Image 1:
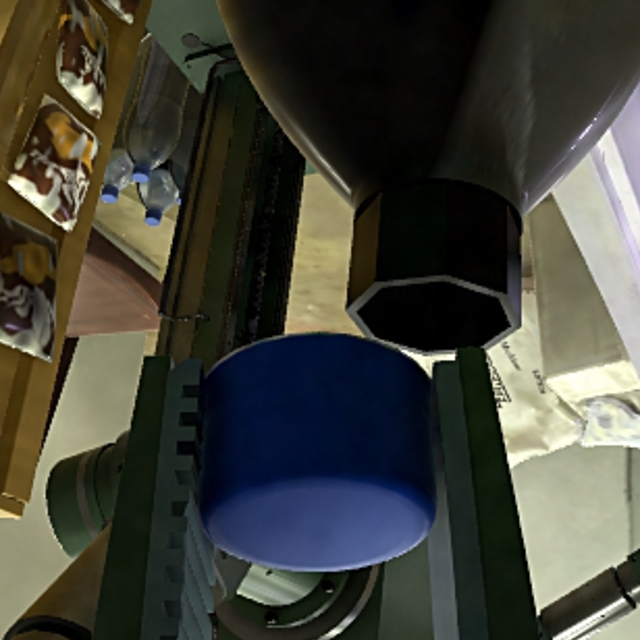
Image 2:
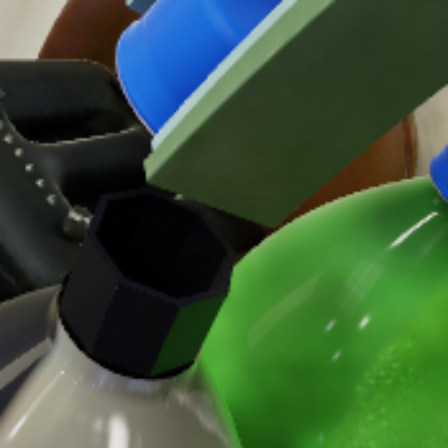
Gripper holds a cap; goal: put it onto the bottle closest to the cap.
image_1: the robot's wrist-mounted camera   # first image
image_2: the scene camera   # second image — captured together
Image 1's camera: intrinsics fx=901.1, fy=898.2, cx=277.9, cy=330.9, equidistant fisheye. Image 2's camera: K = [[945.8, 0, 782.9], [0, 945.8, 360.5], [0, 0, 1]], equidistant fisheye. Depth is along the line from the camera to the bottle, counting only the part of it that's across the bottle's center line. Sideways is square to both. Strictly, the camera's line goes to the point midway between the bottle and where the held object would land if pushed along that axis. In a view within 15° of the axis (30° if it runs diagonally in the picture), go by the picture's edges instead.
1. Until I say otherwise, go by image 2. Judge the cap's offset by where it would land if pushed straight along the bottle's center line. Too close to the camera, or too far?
Too far.
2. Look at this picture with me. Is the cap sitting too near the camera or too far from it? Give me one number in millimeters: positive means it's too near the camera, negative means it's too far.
-14.6 mm
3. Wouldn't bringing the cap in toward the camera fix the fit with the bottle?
Yes
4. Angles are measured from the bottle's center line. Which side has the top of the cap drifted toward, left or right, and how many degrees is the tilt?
Right, 14°
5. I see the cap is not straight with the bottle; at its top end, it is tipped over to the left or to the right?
It is tipped to the right.
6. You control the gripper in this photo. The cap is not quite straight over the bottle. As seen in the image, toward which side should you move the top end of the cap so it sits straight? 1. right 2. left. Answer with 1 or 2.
2
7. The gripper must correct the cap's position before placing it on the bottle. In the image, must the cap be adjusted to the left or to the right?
To the right
